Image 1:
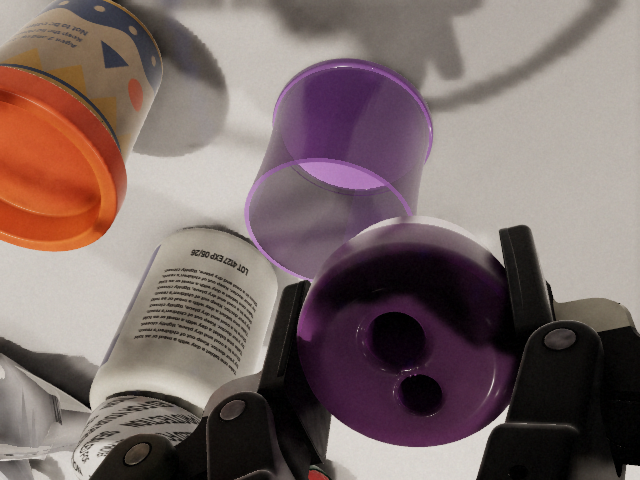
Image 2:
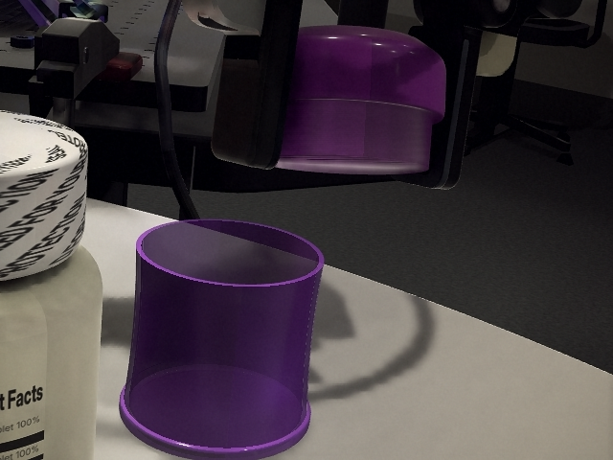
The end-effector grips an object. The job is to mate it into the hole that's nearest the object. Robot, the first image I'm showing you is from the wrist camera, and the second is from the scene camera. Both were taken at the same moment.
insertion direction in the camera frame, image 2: [-0.11, 0.94, 0.32]
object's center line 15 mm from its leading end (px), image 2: [344, 100]
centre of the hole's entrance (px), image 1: [328, 227]
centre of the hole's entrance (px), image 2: [230, 250]
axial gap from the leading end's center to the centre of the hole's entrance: 21.9 mm
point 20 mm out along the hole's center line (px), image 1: [314, 285]
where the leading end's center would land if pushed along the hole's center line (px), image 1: [423, 232]
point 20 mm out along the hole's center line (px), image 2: [238, 167]
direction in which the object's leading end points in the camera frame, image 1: [0.18, -0.38, 0.91]
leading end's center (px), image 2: [341, 165]

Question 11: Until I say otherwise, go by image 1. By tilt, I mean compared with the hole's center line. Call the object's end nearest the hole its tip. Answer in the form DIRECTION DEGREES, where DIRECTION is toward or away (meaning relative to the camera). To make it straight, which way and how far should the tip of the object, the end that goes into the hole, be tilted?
toward 21
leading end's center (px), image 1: [416, 298]

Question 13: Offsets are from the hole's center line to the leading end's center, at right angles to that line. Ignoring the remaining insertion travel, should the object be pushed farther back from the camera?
Yes.

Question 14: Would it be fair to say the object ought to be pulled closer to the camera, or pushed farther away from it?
pushed
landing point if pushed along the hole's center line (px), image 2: [330, 254]

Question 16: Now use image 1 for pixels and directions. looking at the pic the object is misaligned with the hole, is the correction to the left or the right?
to the left

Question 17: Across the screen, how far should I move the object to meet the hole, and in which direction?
23.3 mm to the left
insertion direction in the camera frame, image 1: [0.17, -0.69, 0.71]

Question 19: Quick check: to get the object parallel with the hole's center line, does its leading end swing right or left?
left

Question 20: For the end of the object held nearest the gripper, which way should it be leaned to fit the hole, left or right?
right
